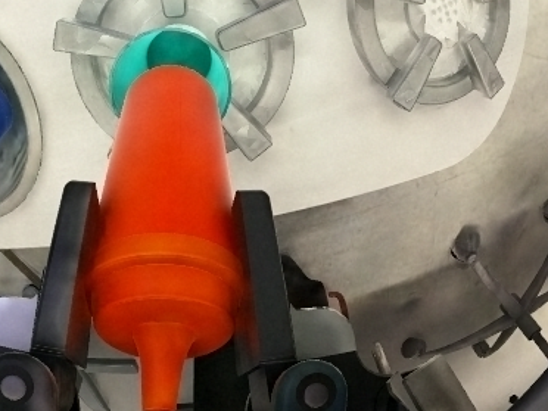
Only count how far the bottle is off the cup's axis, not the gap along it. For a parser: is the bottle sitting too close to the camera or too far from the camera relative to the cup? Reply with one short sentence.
It is too far from the camera.
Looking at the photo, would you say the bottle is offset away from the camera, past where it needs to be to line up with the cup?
Yes
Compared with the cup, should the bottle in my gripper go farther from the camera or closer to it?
It should go closer to the camera.
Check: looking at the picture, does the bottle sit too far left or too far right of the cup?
Too far right
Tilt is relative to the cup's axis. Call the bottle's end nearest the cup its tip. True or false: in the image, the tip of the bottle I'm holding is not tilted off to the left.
False
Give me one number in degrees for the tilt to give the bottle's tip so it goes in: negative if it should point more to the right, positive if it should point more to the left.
-6°
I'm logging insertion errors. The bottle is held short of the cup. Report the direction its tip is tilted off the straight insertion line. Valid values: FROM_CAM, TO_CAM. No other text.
TO_CAM
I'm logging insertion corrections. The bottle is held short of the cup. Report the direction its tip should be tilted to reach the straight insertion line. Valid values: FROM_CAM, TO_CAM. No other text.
FROM_CAM
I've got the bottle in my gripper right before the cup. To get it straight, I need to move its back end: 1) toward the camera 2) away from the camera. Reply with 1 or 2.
1
